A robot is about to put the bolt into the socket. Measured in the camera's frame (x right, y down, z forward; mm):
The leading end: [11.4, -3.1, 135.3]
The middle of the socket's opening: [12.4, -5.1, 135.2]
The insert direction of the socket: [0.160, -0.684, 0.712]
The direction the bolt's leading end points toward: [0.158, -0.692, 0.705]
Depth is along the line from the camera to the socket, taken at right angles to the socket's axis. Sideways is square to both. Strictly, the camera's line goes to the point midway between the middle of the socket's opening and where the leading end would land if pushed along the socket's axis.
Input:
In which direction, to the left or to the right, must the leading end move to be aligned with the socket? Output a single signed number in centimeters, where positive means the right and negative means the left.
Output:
0.1
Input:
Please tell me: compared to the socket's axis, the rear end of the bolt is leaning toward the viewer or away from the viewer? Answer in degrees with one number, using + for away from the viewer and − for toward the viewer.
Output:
1
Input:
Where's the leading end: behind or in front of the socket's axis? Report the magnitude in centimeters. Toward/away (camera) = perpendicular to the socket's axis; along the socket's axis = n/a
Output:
0.2 cm behind
